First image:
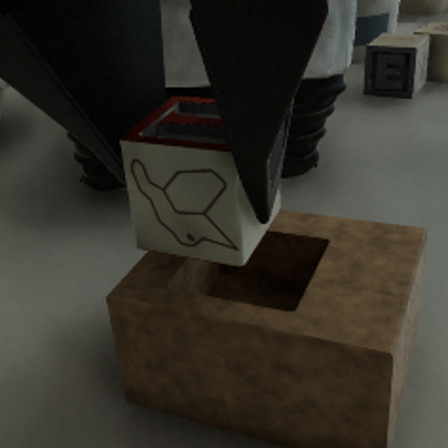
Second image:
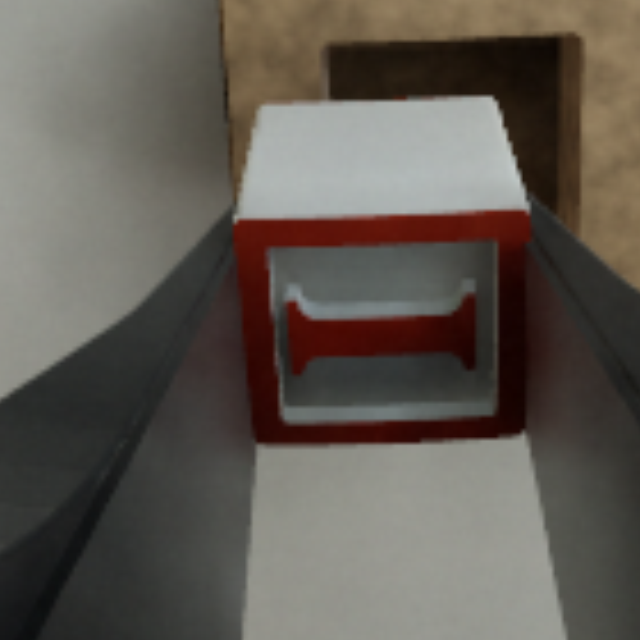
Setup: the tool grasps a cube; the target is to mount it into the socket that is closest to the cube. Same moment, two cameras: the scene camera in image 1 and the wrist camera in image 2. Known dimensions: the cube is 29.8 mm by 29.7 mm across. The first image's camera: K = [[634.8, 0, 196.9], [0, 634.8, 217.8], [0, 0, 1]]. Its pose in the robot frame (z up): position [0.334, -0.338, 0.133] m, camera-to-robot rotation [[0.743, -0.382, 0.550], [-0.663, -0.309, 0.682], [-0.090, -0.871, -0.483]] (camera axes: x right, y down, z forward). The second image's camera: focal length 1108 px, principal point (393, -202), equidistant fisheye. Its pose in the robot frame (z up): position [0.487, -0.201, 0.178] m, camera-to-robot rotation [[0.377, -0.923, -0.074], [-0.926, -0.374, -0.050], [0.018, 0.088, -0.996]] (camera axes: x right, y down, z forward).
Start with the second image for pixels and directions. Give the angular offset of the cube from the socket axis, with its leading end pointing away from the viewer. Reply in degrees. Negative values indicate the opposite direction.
-1.5
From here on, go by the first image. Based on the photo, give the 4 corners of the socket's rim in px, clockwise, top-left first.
(216, 223), (331, 239), (294, 313), (164, 287)
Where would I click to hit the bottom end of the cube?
(210, 227)
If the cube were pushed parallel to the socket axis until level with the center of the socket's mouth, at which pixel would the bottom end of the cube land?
(213, 259)
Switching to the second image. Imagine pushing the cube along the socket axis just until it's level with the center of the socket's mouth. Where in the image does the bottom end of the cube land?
(379, 173)
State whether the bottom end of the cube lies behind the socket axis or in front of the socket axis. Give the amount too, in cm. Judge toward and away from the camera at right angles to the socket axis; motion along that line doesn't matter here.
0.10 cm behind
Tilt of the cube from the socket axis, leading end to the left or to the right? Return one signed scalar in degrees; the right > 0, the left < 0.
-0.6
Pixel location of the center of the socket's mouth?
(454, 159)
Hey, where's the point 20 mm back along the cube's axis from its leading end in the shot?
(384, 285)
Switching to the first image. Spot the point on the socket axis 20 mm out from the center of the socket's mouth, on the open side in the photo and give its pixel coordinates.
(246, 196)
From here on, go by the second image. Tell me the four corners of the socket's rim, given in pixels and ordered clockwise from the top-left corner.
(319, 43), (583, 32), (578, 261), (332, 273)
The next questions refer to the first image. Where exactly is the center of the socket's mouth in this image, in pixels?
(250, 262)
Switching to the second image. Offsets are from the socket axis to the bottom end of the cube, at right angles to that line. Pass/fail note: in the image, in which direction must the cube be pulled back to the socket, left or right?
Right
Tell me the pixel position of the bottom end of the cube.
(380, 205)
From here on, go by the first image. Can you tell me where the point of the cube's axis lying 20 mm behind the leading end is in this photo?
(204, 160)
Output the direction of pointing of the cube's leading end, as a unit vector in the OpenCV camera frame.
[0.09, 0.86, 0.51]
